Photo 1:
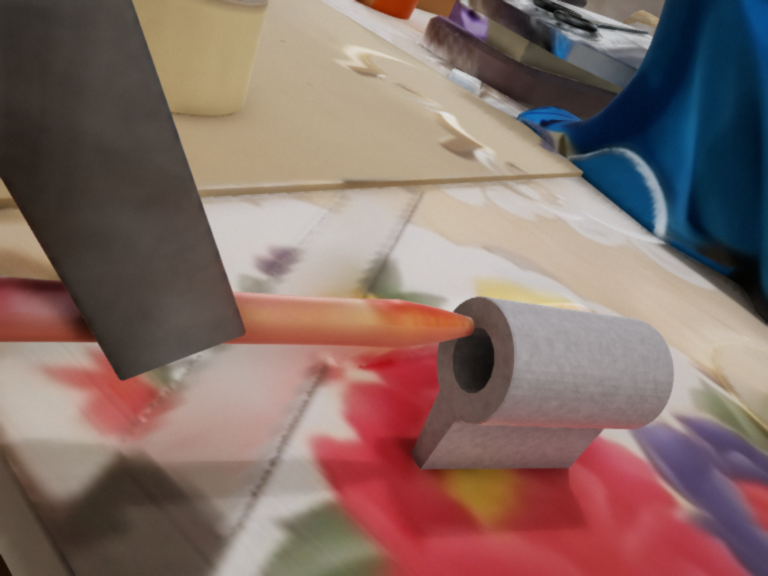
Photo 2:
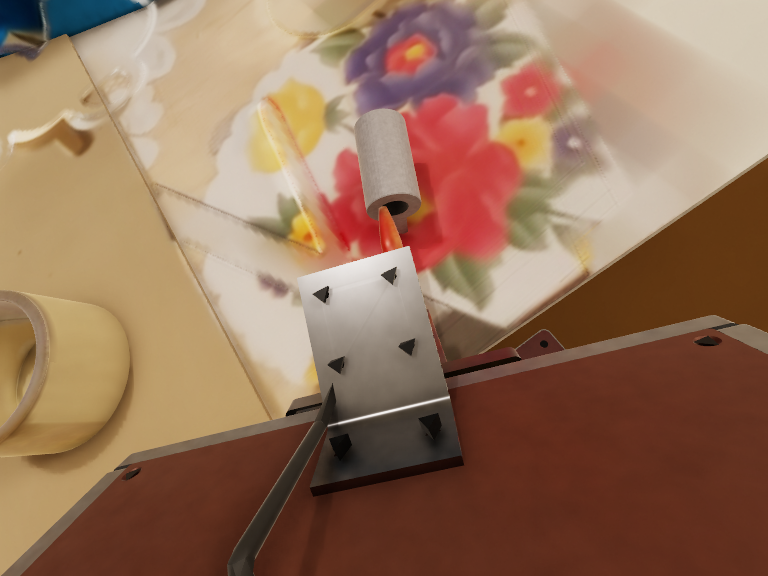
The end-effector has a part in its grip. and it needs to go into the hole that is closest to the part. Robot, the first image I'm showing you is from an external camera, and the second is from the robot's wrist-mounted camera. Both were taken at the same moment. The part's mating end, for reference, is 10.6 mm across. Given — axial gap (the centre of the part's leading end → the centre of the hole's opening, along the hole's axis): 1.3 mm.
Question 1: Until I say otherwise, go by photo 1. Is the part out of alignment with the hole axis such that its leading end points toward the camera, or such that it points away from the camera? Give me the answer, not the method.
Away
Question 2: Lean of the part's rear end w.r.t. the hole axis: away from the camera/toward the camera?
Toward
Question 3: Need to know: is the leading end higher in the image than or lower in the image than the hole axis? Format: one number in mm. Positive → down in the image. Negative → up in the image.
-7
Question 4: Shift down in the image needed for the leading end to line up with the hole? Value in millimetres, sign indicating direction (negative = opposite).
7
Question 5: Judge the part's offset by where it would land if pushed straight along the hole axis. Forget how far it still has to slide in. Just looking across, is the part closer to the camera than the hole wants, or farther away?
farther away
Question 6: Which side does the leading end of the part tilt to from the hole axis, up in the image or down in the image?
Up
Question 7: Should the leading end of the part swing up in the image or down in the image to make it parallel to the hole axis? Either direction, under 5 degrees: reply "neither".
neither
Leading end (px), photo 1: (468, 326)
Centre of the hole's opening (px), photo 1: (472, 359)
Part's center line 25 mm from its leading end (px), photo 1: (376, 323)
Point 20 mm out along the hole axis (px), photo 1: (399, 352)
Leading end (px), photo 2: (382, 208)
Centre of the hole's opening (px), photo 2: (394, 208)
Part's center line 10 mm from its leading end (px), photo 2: (386, 225)
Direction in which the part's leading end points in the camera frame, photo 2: [-0.22, -0.94, 0.27]
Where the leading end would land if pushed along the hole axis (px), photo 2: (382, 206)
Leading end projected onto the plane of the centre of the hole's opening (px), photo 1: (472, 327)
